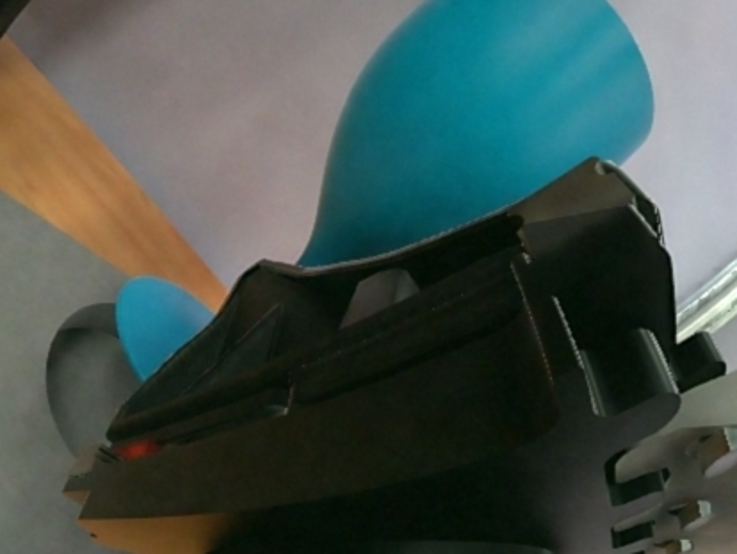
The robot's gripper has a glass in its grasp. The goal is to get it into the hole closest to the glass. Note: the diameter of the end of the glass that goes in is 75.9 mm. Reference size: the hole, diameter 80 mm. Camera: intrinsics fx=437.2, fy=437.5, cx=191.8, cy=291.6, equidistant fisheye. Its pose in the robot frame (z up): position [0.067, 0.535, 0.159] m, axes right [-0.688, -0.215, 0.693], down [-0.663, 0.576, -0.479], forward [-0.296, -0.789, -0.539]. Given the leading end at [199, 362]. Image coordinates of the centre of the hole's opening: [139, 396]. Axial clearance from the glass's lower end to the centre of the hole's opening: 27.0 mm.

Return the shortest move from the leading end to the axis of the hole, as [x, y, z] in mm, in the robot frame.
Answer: [3.4, 6.4, 0.0]
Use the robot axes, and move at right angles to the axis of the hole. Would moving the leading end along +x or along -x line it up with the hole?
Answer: +x
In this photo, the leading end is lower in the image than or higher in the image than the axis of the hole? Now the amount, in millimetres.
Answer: 0.4 mm higher
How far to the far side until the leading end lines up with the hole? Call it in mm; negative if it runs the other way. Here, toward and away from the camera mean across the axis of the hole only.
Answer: -7.3
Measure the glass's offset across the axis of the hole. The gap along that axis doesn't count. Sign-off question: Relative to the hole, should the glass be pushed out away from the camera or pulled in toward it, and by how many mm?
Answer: In toward the camera, 7.3 mm
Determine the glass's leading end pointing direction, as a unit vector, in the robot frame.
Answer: [-0.04, 0.21, -0.98]
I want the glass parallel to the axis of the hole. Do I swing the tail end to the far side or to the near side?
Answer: near side
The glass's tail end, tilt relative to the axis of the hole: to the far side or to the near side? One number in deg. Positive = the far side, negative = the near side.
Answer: 9
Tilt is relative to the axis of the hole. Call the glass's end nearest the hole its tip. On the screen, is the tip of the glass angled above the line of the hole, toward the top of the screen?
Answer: No
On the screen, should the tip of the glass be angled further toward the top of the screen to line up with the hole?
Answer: Yes
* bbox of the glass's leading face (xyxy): [114, 279, 268, 459]
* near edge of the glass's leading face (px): [142, 389]
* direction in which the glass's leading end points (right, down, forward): [-0.69, 0.62, 0.37]
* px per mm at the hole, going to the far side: 1.9
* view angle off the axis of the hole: 44°
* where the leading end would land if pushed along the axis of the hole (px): [150, 389]
